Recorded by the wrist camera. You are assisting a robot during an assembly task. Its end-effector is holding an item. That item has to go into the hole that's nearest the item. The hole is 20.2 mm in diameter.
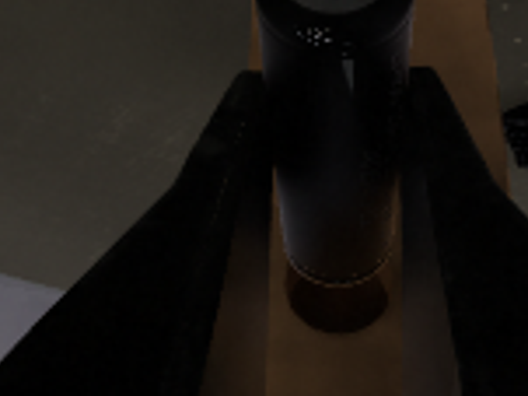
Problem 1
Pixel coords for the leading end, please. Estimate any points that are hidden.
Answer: [338, 239]
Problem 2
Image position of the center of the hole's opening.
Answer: [339, 282]
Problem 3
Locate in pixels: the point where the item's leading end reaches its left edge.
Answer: [283, 239]
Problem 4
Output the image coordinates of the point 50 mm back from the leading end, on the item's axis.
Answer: [335, 62]
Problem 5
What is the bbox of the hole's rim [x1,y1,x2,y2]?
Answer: [284, 232, 392, 334]
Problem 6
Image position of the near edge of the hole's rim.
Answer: [339, 334]
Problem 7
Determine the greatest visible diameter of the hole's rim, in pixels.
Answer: 108 px
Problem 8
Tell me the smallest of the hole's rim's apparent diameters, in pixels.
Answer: 101 px
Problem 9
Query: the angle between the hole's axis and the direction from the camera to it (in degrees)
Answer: 19.3°
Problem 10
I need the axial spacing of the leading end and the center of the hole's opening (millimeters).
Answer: 18 mm
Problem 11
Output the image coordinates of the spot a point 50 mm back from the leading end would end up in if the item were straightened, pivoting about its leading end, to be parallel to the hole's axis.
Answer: [336, 84]
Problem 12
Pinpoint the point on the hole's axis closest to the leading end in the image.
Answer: [338, 248]
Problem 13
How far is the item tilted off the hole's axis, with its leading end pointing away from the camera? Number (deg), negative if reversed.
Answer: -3.8
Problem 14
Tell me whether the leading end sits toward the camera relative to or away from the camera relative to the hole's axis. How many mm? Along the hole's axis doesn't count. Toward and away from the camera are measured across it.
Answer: Away, 2 mm
